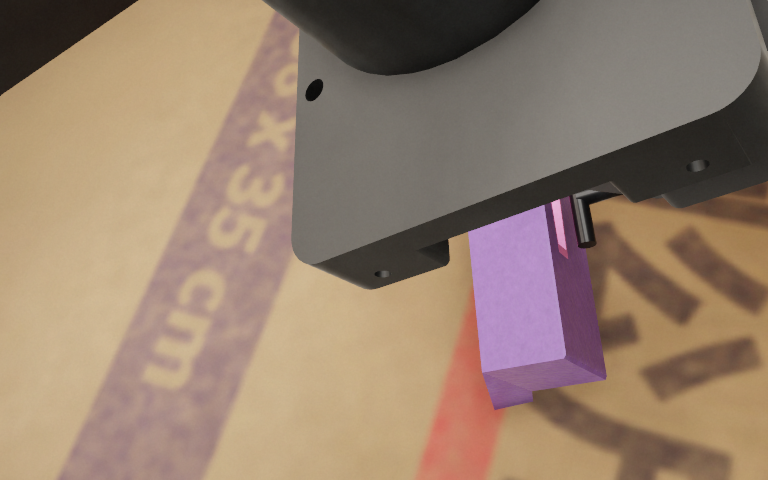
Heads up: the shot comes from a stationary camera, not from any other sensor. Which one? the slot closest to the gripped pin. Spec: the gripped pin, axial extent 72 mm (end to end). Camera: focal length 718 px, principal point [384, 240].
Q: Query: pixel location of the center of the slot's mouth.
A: [554, 195]
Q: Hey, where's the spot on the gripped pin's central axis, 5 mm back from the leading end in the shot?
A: [587, 193]
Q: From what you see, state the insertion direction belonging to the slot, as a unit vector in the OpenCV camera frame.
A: [-0.84, 0.25, 0.48]
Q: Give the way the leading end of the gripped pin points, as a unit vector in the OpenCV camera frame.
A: [-0.86, 0.25, 0.45]
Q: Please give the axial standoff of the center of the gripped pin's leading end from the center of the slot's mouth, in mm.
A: 3.2 mm
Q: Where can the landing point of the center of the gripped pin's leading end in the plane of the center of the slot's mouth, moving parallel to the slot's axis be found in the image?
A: [557, 201]
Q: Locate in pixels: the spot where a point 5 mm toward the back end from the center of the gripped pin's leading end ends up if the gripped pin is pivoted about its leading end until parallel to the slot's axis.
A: [587, 193]
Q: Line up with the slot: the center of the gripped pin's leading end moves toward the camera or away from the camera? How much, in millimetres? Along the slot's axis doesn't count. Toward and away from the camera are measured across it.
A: Toward, 1.3 mm
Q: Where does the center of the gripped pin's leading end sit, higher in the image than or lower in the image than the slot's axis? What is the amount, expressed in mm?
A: Lower, 1.7 mm
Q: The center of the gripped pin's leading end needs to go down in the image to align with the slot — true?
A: No
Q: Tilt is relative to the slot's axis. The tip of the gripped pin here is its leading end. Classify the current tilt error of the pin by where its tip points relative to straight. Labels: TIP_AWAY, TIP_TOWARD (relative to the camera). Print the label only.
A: TIP_TOWARD
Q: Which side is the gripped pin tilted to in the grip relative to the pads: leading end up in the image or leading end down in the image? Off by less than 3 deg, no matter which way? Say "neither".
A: neither
